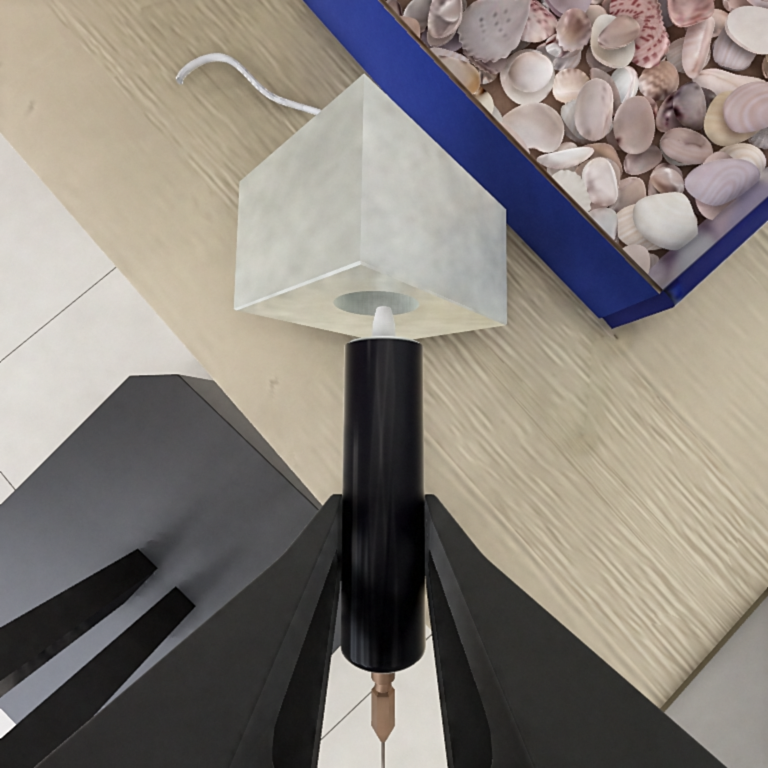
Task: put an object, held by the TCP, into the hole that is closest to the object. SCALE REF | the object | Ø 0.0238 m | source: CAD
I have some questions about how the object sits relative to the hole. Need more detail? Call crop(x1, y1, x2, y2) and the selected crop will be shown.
crop(140, 260, 550, 670)
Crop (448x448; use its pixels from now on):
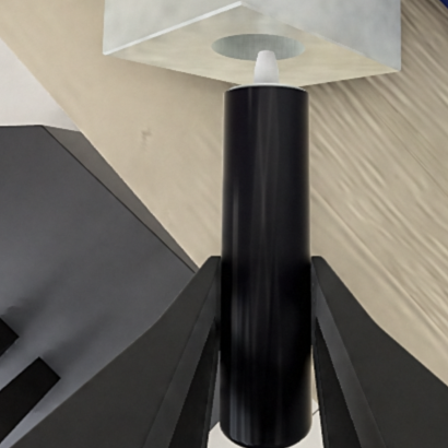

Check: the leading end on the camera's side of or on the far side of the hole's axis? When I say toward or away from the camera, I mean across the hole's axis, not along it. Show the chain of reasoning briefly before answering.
Leading end at [266, 53], hole at [258, 48]
Gap along the axis ≈ 1.7 mm
Pushed straight in, it lands at [266, 47]
Its miss has a component of 2.0 px towards the camera
Scale that way ≈ 1.02 px/mm
Offset = 2.0 / 1.02 = 2.0 mm
Answer: Camera's side

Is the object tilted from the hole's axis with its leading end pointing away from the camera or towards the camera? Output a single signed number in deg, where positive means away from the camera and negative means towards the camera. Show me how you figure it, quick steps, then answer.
If it were straight, the object would be seen about 74° from end-on
It's seen about 73° from end-on
Its tail end leans 74 - 73 = 1° towards the camera, so its leading end points away from the camera
Answer: +1

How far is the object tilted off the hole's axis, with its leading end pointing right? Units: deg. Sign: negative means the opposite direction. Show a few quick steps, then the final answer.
Leading end at [266, 53]
50 mm back along its center line: [266, 235]
If it were straight, that would be at [263, 234]
The difference has a component of 2.5 px right
At about 3.71 px/mm, that's 2.5 / 3.71 = 0.7 mm
Its tail end leans asin(0.7 / 50) = 1° that way, so its leading end points left
Answer: -1
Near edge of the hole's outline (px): [258, 33]
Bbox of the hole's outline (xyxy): [211, 33, 305, 61]
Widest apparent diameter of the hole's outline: 94 px
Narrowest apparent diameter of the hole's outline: 27 px
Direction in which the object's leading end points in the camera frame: [0.00, -1.00, 0.10]
